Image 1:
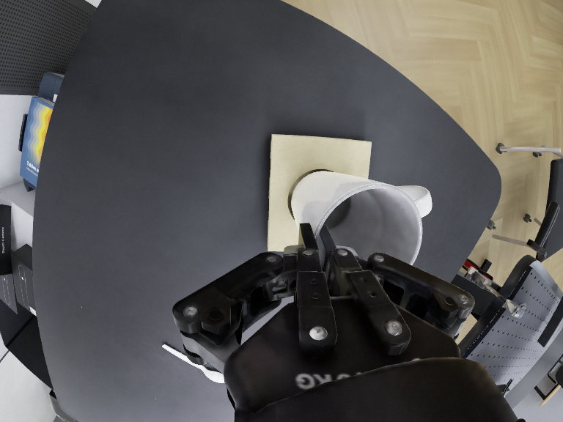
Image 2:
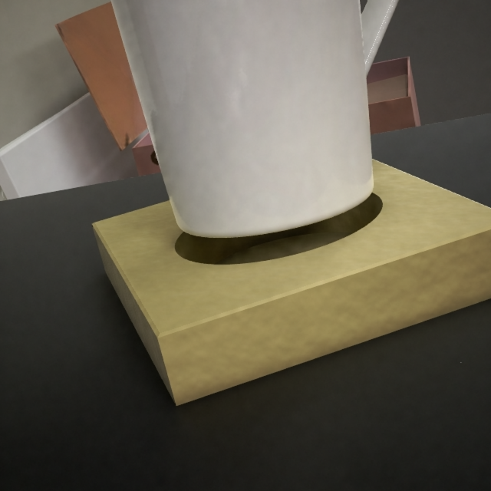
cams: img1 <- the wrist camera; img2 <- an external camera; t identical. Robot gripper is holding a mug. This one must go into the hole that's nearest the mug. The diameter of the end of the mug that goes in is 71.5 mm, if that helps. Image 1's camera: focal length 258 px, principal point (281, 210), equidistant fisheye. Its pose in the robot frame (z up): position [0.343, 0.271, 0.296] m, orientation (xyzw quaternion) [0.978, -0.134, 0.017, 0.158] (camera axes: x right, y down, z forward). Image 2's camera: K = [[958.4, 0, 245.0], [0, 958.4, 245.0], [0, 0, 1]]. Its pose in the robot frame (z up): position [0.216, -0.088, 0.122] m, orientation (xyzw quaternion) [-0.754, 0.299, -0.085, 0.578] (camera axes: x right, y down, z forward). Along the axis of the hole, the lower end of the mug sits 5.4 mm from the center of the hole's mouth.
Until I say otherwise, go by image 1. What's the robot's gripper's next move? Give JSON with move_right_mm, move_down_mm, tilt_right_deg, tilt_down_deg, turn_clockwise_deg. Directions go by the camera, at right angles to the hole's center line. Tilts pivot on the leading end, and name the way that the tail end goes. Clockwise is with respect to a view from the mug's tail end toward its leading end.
{"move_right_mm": -0.7, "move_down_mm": 0.8, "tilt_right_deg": -2, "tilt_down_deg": 2, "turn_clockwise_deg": 0}
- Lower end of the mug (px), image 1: (321, 201)
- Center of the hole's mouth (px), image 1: (319, 200)
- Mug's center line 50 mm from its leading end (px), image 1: (335, 214)
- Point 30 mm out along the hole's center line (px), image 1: (326, 208)
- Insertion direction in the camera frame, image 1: [-0.07, -0.31, 0.95]
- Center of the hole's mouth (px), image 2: (277, 222)
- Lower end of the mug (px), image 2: (275, 206)
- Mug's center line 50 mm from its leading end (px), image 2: (247, 63)
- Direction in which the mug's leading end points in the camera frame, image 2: [0.19, 0.94, 0.27]
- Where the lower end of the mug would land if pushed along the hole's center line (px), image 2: (278, 221)
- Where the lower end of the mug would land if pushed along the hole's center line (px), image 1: (320, 200)
